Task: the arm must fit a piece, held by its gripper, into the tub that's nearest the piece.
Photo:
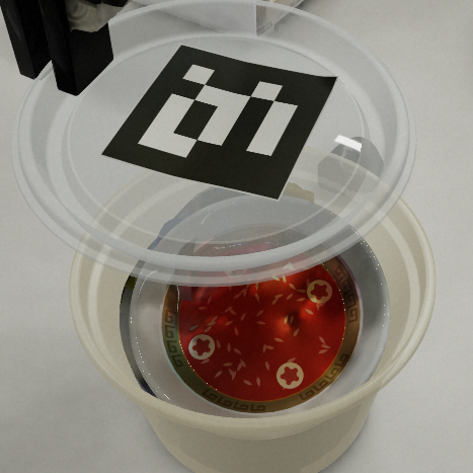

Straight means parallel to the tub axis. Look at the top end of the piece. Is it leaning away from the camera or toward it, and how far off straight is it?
Toward the camera, 4 degrees
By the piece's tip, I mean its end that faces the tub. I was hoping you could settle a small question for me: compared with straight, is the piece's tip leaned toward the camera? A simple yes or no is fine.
No
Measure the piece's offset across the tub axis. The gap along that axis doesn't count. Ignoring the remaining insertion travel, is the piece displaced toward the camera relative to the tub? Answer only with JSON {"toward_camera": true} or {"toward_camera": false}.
{"toward_camera": false}
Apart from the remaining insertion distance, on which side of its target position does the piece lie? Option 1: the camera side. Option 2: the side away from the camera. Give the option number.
2
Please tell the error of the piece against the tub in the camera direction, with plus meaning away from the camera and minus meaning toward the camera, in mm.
+26.2 mm
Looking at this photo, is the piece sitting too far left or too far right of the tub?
It's sitting too far left.
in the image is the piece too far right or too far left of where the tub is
too far left
